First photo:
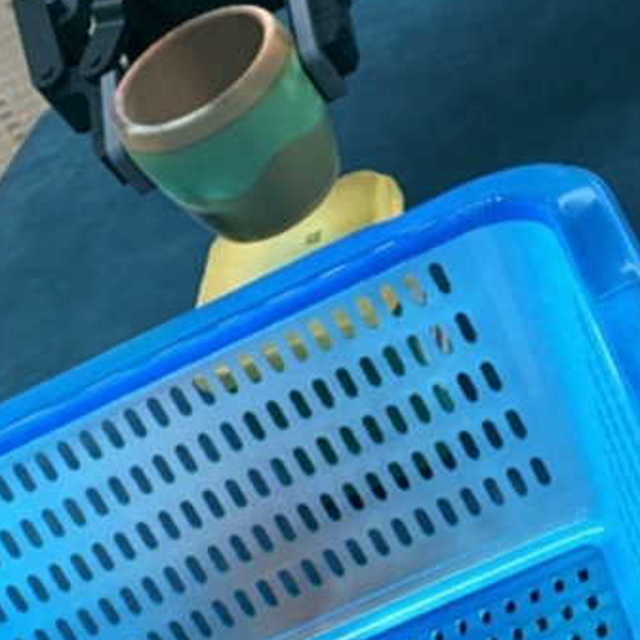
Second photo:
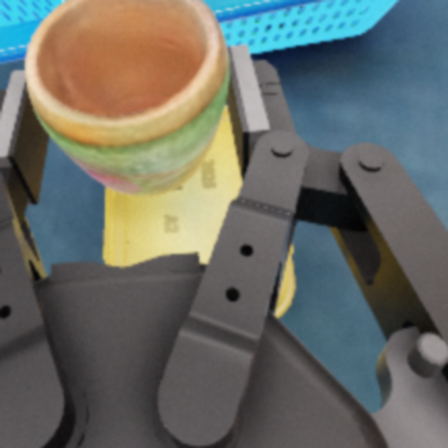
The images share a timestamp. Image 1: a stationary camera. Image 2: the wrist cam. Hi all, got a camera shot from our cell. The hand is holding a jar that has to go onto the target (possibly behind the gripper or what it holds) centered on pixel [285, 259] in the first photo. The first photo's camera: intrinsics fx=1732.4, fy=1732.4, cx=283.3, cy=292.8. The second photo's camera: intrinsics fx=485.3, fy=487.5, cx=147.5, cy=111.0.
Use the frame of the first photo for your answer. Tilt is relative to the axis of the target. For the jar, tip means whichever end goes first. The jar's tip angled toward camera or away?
away
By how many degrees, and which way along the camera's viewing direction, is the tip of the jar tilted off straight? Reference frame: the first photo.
8° away from the camera
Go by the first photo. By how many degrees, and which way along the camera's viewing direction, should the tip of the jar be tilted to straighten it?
8° toward the camera
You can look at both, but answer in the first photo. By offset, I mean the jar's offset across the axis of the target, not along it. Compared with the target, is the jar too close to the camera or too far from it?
Too close
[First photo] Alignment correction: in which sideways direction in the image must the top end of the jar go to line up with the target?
Right
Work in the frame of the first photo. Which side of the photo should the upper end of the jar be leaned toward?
The right.
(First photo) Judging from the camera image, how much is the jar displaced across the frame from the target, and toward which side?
8.5 mm toward the right
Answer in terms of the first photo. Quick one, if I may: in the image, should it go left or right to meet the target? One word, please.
left
